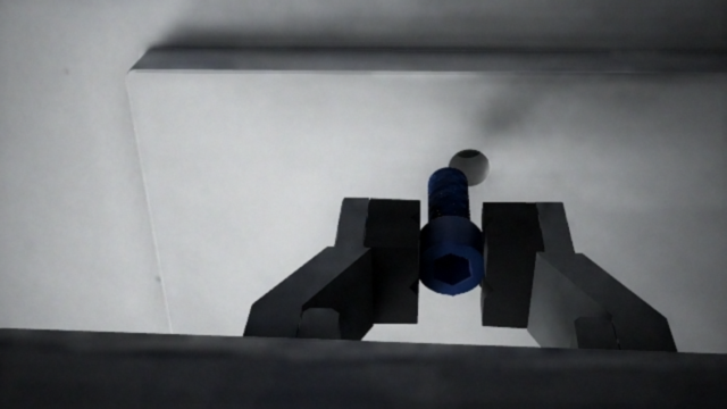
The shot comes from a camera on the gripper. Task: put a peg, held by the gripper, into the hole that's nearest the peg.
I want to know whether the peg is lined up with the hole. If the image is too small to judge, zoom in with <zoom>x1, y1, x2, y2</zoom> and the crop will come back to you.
<zoom>350, 60, 530, 240</zoom>
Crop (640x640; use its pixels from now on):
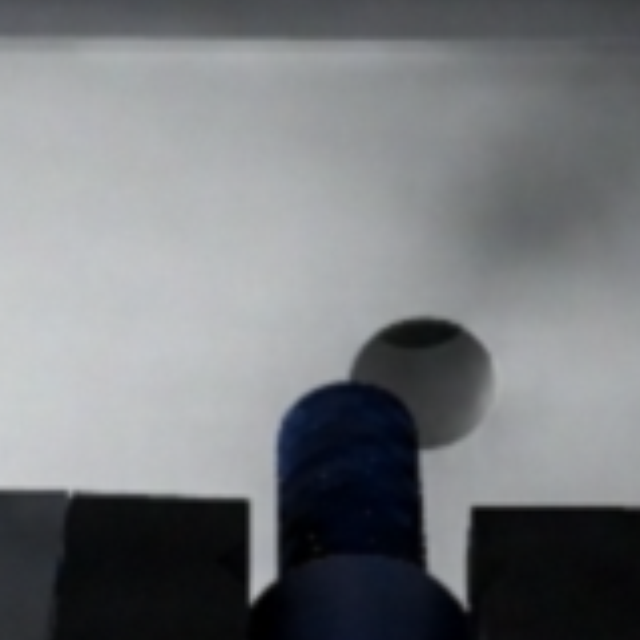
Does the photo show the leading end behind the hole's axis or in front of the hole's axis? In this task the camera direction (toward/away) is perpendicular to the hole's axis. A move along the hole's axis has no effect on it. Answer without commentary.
In front
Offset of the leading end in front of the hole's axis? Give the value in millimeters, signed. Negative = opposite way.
2.6
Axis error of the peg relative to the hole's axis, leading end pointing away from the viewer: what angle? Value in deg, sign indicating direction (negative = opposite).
-6
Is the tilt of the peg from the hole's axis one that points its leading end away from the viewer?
No
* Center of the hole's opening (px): (423, 385)
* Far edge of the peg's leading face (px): (349, 492)
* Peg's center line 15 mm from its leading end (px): (352, 588)
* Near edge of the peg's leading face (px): (343, 375)
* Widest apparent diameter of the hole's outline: 144 px
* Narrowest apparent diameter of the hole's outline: 127 px
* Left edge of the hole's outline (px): (350, 389)
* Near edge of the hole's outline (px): (420, 319)
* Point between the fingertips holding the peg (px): (355, 586)
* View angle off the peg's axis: 34°
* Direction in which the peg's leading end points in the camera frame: [0.06, -0.58, 0.81]
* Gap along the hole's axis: 11.0 mm
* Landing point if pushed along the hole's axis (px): (344, 352)
